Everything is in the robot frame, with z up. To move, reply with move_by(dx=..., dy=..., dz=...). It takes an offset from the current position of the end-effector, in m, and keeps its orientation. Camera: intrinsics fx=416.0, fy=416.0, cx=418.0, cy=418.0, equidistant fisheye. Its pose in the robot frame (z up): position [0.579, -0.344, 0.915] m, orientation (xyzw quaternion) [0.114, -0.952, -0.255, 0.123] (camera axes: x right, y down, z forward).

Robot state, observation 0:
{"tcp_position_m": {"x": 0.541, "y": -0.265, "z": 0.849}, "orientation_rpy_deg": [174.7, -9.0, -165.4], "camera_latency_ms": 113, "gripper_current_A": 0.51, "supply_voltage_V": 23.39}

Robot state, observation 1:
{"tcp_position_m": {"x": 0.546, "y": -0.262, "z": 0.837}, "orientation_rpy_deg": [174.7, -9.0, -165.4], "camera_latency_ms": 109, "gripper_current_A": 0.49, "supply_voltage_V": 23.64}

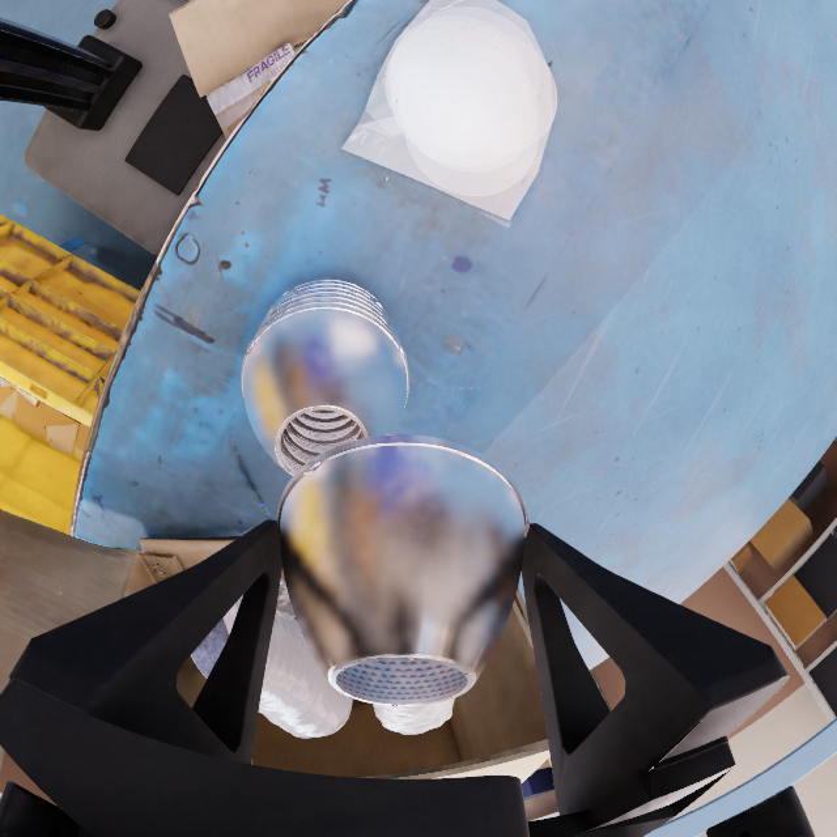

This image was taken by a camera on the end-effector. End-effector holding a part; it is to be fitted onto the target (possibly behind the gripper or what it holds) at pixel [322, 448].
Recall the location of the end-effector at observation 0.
{"x": 0.541, "y": -0.265, "z": 0.849}
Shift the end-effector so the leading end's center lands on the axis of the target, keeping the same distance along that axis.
move_by(dx=0.023, dy=-0.005, dz=0.000)
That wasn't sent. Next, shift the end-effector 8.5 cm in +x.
move_by(dx=0.085, dy=0.000, dz=0.000)
